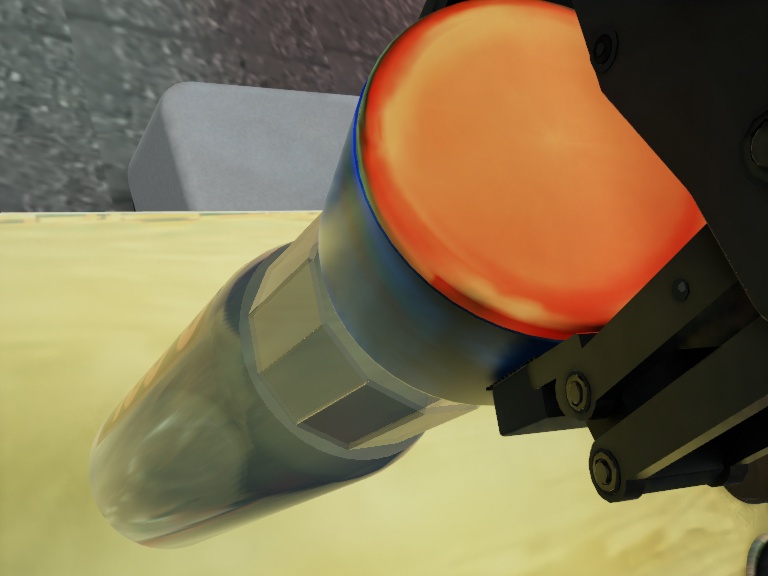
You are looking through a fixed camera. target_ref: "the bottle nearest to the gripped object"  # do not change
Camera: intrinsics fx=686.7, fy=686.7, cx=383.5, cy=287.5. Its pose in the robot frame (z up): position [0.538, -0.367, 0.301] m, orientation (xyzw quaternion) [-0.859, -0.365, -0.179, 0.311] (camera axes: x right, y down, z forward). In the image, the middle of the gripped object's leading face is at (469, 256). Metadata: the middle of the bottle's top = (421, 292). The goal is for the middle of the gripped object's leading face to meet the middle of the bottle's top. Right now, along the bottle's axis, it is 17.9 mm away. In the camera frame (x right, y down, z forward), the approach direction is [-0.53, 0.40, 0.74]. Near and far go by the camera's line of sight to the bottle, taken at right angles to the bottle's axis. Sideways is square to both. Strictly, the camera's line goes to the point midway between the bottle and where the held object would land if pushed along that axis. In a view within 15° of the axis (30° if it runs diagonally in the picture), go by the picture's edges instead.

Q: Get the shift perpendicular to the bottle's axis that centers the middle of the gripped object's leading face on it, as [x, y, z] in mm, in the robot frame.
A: [0.3, 0.1, 0.0]
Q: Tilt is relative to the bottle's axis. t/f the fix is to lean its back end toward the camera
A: false
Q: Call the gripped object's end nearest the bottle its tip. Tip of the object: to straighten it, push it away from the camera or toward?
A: Toward
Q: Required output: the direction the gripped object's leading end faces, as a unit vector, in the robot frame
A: [0.22, 0.28, -0.94]
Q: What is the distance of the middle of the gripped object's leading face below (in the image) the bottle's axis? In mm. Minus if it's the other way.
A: 0
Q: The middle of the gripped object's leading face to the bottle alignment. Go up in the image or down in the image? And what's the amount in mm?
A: 0 mm
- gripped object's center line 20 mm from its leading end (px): (505, 209)
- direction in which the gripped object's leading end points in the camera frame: [-0.21, 0.39, 0.90]
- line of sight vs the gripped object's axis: 32°
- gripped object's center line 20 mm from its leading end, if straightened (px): (538, 209)
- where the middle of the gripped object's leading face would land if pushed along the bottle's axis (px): (420, 291)
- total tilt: 21°
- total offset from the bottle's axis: 0 mm
